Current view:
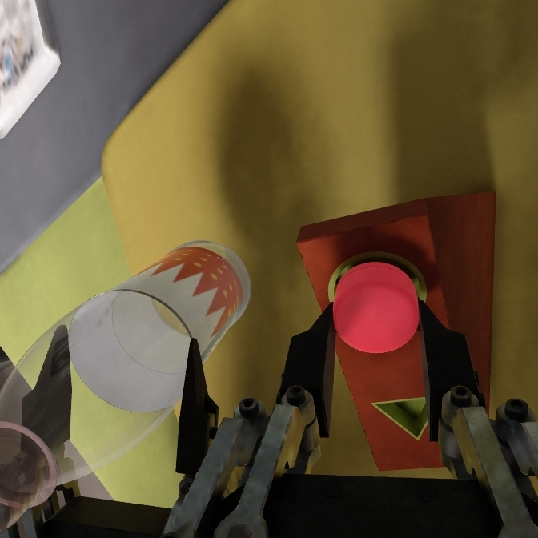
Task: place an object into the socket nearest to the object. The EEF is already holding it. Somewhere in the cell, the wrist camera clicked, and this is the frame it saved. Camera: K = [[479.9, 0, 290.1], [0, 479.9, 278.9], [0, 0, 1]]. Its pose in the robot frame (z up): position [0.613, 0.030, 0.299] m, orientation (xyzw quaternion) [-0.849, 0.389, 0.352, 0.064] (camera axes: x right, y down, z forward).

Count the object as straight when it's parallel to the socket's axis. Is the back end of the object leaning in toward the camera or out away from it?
toward
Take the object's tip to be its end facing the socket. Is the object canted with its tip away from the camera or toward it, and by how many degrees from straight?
Tip away from the camera, 4°
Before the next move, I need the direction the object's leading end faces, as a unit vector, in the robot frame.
[-0.06, 0.56, -0.82]
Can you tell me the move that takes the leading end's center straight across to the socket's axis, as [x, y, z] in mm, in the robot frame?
[-1.6, -1.3, -0.9]
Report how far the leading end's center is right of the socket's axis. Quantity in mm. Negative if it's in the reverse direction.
-0.5
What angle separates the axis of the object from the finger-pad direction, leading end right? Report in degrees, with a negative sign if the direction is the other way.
1
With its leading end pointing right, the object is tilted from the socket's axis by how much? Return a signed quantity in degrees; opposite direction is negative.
0
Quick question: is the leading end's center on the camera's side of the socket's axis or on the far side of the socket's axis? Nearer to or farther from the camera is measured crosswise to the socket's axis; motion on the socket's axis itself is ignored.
camera's side
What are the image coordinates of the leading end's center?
(375,296)
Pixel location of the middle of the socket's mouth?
(376,293)
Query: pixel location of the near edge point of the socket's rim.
(377,256)
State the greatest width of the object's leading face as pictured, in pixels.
80 px
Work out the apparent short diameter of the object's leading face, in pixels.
68 px
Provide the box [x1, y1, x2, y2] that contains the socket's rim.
[333, 256, 420, 327]
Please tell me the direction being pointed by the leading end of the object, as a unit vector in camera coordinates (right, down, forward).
[0.16, -0.48, 0.86]
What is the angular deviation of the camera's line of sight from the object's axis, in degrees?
31°
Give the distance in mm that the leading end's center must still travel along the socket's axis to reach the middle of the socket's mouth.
5.3 mm
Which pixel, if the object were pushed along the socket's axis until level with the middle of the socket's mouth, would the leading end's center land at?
(375,289)
